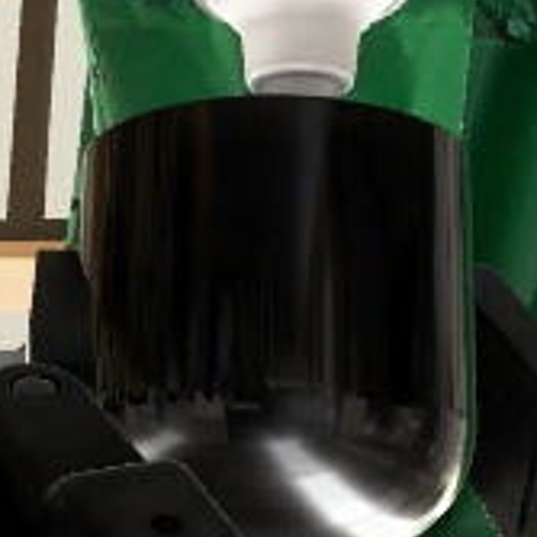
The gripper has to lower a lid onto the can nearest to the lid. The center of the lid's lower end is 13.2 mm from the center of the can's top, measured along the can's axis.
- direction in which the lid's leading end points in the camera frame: [0.06, -0.95, 0.31]
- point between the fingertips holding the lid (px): [251, 306]
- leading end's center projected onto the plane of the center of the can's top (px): [272, 80]
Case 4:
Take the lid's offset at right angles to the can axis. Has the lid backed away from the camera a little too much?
No
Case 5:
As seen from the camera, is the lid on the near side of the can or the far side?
near
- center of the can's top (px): [299, 88]
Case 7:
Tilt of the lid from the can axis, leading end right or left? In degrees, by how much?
0 deg
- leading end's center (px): [271, 169]
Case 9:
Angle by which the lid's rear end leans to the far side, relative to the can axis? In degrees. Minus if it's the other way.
-5
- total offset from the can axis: 5 mm
